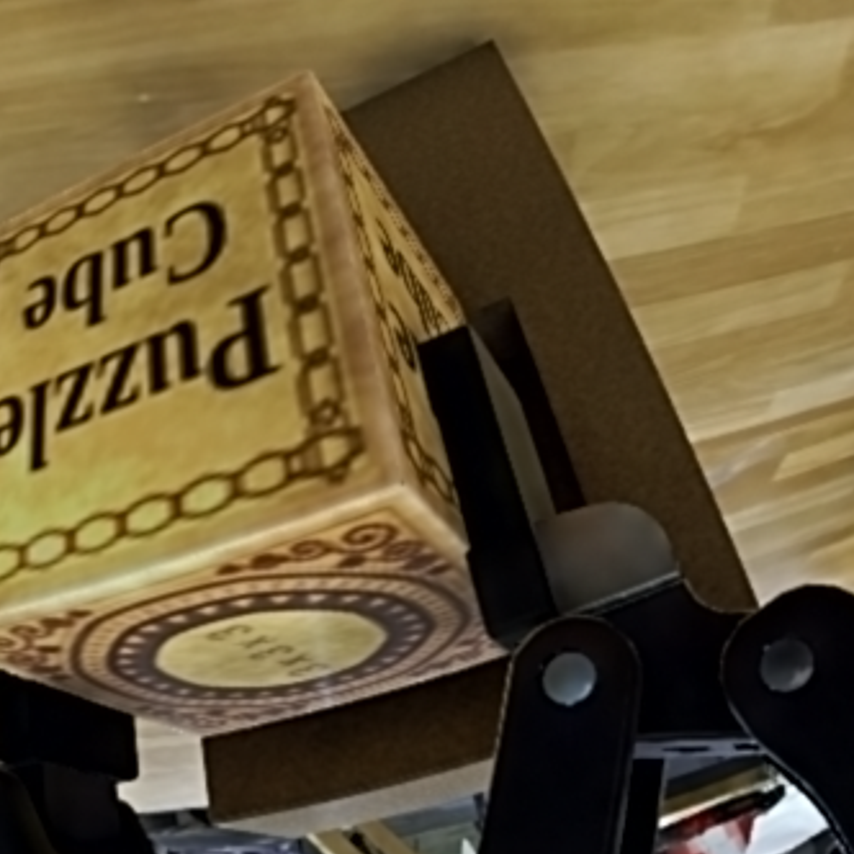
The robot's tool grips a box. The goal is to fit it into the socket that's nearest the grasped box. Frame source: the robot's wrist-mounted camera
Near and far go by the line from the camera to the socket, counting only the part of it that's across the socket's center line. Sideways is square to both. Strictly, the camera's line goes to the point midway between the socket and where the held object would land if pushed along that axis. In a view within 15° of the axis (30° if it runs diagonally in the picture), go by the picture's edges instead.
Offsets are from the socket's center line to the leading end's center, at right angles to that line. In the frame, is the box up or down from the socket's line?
It's down from the line in the frame.
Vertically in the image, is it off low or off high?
Low
